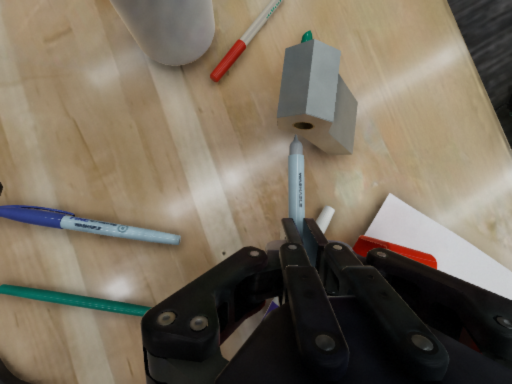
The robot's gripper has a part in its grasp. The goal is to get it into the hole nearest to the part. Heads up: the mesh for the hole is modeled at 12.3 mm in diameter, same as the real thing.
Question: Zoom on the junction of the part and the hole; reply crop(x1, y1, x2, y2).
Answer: crop(250, 90, 350, 190)
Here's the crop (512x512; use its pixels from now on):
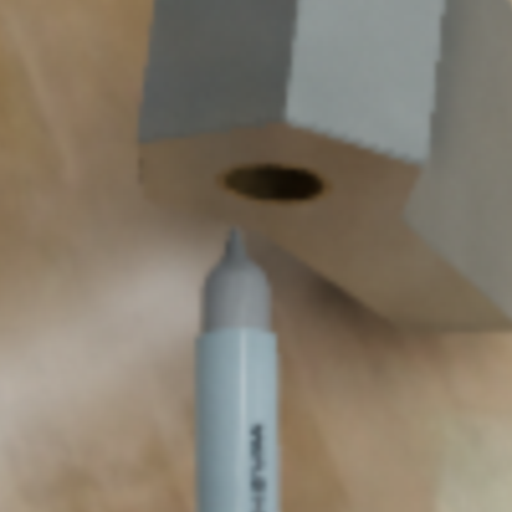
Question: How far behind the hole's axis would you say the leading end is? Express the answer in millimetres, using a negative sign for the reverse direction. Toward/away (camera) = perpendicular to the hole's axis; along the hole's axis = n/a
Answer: +6.4
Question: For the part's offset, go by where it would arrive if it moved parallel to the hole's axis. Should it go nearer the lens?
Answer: Yes
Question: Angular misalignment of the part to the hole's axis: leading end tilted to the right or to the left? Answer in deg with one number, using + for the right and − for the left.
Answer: -7
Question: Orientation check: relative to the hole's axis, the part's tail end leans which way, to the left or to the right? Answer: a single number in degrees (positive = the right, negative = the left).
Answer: +7
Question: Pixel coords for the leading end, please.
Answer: (234, 228)
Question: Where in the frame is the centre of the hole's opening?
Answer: (274, 184)
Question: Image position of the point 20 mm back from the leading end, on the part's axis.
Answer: (235, 379)
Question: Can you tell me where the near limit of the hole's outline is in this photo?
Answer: (277, 166)
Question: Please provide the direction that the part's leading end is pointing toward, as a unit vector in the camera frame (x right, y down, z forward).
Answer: [0.01, -0.99, 0.12]
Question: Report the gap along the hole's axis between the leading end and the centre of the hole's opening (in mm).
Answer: 4.0
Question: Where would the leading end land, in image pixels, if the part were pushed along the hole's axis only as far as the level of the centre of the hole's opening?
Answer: (238, 199)
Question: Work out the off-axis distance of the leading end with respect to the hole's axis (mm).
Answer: 7.7
